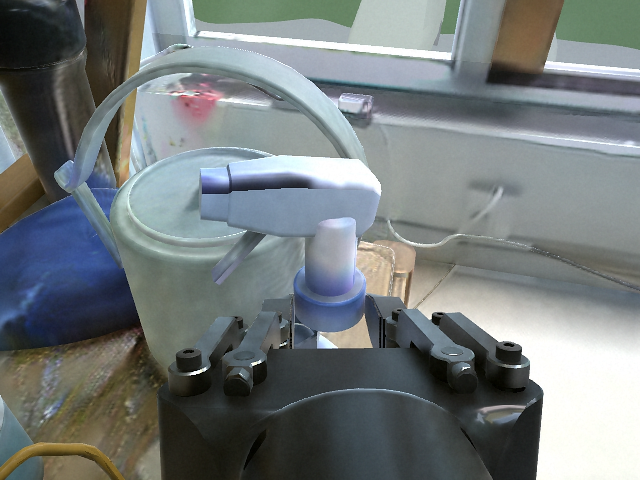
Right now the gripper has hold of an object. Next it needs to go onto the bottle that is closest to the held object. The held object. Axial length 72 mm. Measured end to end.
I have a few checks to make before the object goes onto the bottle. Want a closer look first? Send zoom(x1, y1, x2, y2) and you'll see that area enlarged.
zoom(150, 130, 470, 450)
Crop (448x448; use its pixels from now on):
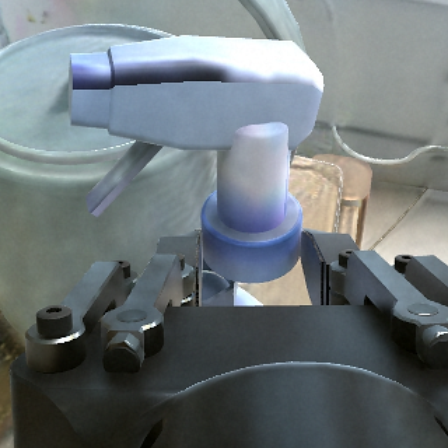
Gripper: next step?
Swing the object's back end 5° towards the camera, pivoting on its leading end. Move the object 1.7 cm left and 0.2 cm towards the camera. Then push it straight on.
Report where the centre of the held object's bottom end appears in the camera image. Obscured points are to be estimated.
[250, 248]
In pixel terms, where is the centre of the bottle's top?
[198, 272]
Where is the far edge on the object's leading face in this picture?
[249, 216]
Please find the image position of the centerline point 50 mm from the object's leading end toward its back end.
[254, 118]
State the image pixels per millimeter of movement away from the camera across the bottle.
2.3
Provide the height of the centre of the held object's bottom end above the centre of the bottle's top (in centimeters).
1.0 cm
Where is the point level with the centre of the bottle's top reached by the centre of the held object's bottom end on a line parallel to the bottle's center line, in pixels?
[250, 268]
